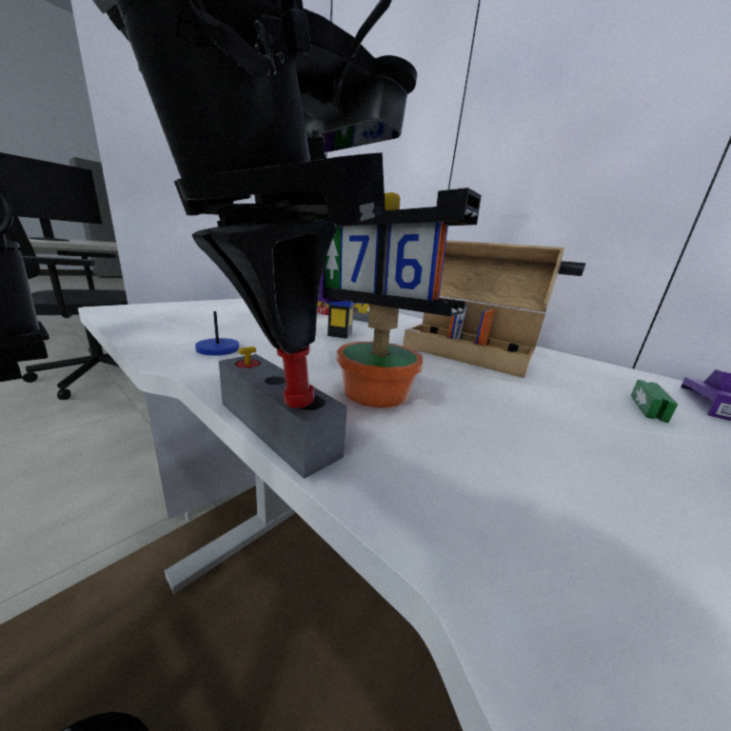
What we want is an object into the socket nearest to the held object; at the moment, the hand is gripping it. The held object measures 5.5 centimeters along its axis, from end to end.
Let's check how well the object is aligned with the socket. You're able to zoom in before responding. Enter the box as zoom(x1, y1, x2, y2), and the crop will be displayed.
zoom(250, 320, 360, 430)
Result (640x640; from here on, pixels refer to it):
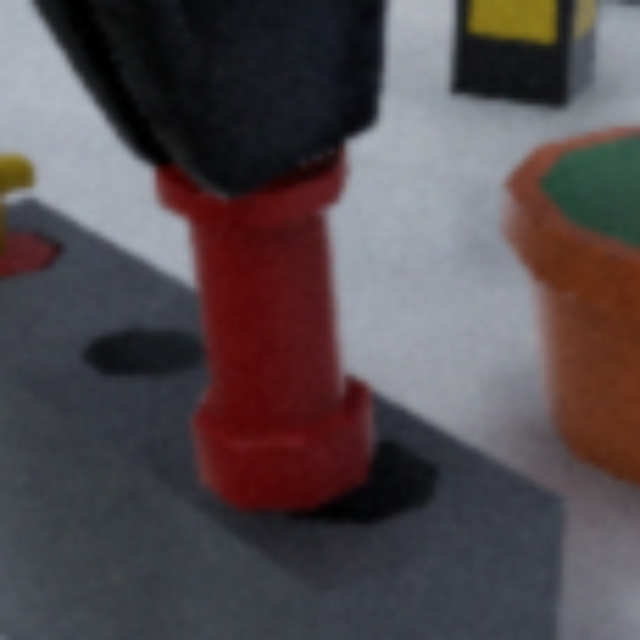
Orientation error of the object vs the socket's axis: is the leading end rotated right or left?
Right
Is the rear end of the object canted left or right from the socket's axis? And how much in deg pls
Left, 6.2°
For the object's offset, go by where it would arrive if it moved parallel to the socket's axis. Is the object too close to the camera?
Yes.
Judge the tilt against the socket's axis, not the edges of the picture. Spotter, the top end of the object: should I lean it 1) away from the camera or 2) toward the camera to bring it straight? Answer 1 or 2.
1
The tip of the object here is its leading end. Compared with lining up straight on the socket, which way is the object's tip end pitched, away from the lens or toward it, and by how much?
Away from the lens, 5.1°
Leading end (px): (290, 469)
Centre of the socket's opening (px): (346, 478)
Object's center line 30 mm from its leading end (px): (262, 241)
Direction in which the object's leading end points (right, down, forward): [0.01, 0.89, 0.45]
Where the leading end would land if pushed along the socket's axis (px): (290, 495)
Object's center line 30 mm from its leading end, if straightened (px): (292, 230)
